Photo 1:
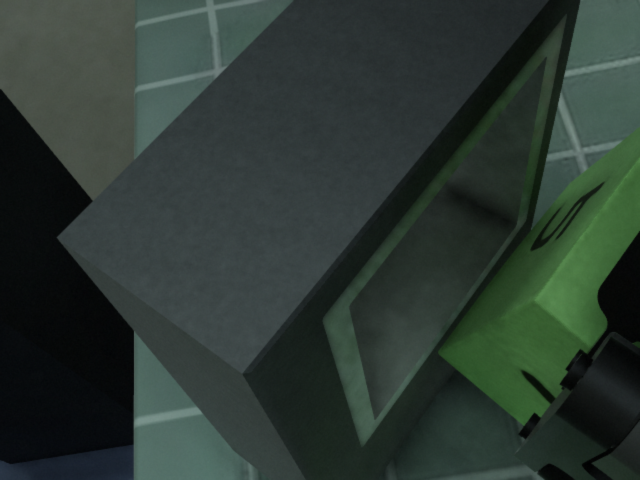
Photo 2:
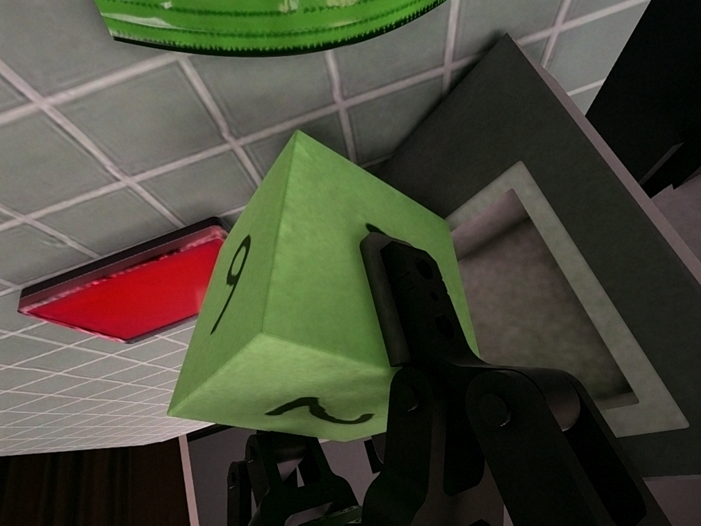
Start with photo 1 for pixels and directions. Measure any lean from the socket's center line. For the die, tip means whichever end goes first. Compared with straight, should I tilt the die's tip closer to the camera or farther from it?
Farther from the camera.
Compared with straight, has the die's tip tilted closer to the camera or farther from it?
Closer to the camera.
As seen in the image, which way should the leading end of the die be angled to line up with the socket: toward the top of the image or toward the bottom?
bottom
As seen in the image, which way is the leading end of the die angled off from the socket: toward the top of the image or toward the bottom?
top
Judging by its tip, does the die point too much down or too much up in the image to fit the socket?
up
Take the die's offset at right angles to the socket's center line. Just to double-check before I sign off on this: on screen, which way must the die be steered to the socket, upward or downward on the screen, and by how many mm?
Downward, 18.9 mm
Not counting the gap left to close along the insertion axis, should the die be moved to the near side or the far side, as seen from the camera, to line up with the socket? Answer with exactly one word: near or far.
near
